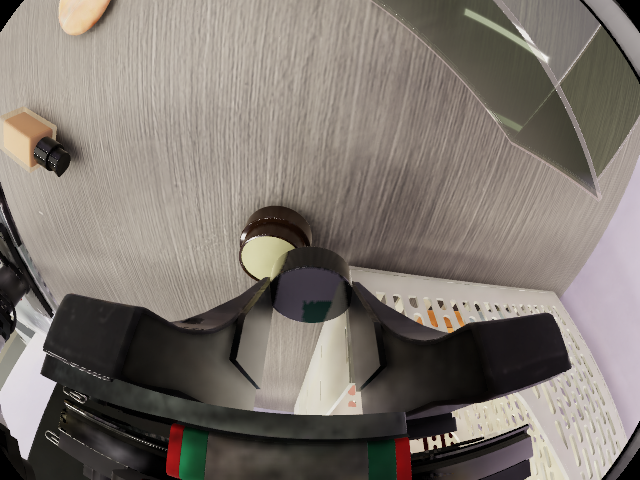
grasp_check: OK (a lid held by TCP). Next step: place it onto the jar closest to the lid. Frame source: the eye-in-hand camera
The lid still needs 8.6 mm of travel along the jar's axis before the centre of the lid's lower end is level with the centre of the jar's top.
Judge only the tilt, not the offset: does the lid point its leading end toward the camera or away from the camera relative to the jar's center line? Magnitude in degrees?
1 degree toward

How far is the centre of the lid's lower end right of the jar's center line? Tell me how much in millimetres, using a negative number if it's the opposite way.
+24.3

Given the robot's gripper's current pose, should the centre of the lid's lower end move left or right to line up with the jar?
left
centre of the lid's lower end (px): (311, 277)
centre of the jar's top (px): (271, 262)
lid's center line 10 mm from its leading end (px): (310, 290)
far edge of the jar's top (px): (268, 285)
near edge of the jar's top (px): (273, 234)
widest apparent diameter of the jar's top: 67 px
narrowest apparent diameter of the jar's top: 50 px
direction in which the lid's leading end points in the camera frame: [0.00, -0.59, 0.81]
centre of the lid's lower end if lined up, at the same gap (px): (268, 272)
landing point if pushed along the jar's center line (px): (311, 267)
